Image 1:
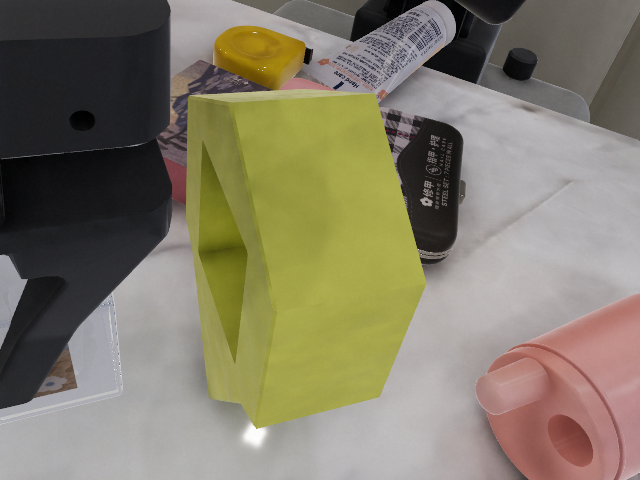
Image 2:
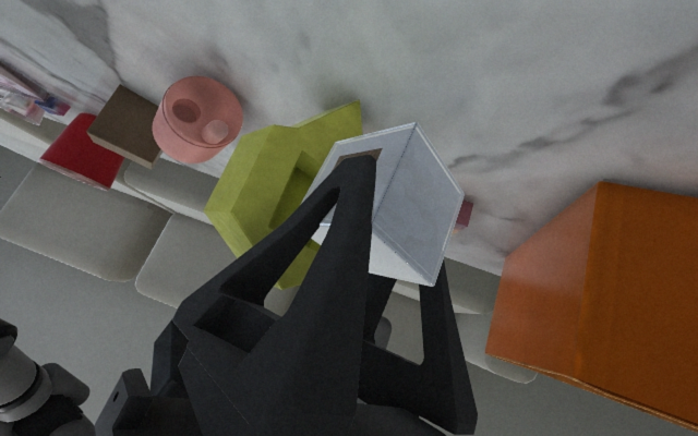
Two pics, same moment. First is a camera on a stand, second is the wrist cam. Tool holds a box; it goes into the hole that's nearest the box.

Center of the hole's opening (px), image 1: (218, 252)
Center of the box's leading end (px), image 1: (104, 279)
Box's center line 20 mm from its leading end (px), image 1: (16, 294)
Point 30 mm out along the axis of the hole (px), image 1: (104, 270)
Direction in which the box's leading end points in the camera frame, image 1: [0.92, -0.16, 0.37]
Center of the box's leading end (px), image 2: (344, 208)
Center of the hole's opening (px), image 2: (316, 206)
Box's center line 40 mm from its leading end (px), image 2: (418, 208)
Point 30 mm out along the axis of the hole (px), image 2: (355, 207)
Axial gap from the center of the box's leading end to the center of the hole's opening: 30.5 mm
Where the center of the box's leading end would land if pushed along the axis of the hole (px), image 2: (306, 206)
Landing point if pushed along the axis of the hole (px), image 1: (225, 260)
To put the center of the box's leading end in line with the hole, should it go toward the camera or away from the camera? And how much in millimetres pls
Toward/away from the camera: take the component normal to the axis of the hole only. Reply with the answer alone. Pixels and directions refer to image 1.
Away, 6.8 mm
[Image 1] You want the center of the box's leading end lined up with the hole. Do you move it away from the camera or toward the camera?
Away
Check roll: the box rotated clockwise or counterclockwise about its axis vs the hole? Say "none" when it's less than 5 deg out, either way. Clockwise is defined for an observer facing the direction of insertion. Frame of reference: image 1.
Clockwise
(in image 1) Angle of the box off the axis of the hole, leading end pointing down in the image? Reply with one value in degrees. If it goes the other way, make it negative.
-1
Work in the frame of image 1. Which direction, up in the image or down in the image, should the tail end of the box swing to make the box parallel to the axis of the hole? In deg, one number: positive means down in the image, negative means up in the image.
-1
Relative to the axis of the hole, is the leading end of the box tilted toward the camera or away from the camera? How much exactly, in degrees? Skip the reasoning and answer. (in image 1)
0 deg
